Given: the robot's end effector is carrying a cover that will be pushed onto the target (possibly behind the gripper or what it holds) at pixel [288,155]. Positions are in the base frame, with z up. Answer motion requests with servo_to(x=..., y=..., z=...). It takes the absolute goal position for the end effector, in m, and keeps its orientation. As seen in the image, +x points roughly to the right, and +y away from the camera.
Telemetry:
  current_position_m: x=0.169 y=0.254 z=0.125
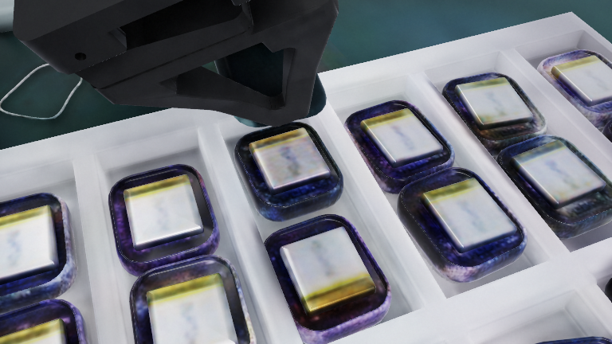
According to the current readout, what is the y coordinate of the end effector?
0.254
